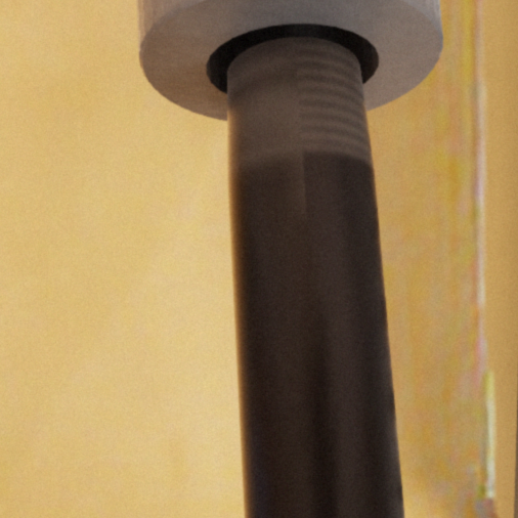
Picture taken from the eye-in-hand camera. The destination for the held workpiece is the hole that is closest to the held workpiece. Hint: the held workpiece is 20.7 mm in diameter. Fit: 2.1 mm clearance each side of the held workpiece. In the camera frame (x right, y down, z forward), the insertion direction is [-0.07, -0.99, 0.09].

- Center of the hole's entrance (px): (293, 69)
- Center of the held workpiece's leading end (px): (294, 75)
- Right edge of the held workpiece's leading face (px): (360, 71)
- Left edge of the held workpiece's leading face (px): (227, 79)
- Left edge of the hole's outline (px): (206, 75)
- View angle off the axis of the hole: 64.3°
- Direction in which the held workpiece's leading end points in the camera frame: [-0.07, -0.99, 0.16]

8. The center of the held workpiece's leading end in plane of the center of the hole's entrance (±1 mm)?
Yes
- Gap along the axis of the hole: 1 mm
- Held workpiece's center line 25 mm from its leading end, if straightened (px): (306, 244)
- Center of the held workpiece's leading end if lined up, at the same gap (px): (293, 75)
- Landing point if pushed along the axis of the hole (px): (293, 70)

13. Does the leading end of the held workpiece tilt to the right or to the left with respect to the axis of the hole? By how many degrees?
Right, 0.1°

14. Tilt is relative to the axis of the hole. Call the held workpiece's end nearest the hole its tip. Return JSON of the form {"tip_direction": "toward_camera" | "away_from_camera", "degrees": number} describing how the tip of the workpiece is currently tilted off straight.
{"tip_direction": "away_from_camera", "degrees": 3.9}

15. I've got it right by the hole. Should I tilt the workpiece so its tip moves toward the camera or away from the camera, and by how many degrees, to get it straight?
Tip toward the camera, 3.9°

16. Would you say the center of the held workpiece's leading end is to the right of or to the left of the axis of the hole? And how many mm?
0 mm
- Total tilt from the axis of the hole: 3.9°
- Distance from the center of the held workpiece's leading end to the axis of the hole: 0 mm
